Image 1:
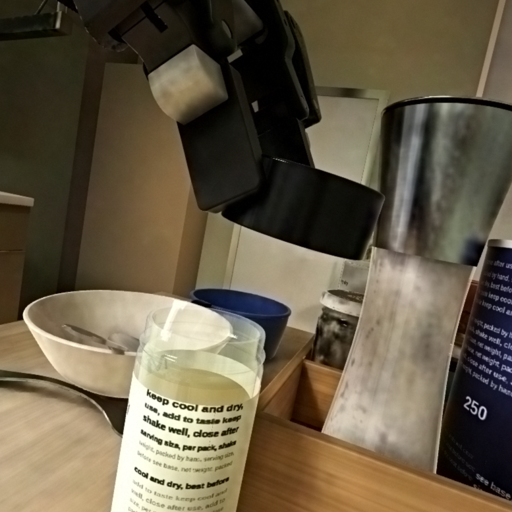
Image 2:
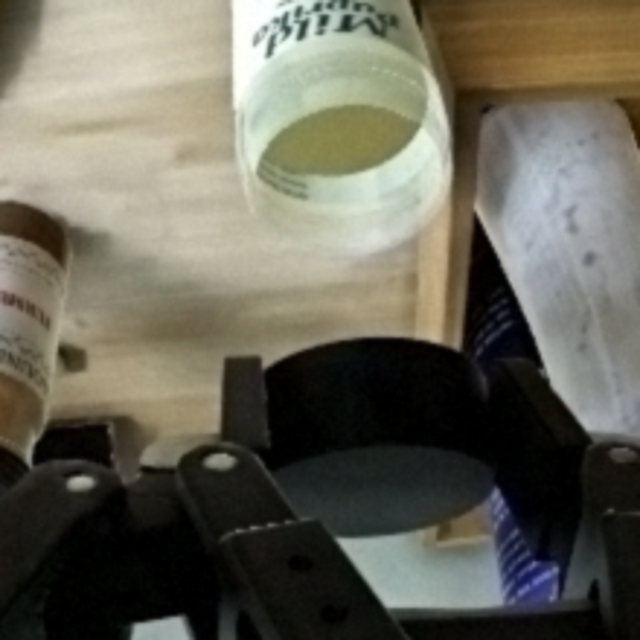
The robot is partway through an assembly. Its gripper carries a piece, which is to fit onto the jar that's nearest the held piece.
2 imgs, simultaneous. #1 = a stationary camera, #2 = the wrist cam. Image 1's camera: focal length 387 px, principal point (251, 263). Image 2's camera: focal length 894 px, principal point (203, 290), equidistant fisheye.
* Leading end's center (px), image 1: (291, 236)
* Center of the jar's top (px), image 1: (207, 322)
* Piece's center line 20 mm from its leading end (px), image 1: (310, 177)
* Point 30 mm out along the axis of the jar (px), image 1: (222, 242)
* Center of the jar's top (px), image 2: (349, 183)
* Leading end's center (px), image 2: (365, 400)
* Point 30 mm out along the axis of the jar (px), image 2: (365, 290)
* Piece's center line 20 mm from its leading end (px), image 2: (372, 493)
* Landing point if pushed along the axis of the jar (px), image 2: (348, 267)
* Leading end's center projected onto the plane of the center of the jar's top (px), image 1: (270, 341)
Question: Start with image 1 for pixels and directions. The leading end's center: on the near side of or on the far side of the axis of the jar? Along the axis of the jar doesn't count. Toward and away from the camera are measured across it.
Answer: Near side
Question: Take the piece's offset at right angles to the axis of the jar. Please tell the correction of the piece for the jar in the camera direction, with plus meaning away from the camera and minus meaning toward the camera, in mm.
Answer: +9 mm
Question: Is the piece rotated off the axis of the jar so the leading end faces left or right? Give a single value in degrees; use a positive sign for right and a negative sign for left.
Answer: -7
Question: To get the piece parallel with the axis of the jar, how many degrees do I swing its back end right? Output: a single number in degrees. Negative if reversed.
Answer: -7
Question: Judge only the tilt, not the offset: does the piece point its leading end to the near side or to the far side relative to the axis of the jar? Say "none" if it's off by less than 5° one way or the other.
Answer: none
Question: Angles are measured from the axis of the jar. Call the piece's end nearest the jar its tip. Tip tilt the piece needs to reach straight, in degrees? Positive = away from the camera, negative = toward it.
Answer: -4°
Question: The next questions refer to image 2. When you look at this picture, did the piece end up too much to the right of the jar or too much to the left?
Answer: left
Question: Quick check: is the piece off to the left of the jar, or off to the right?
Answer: It's off to the left.
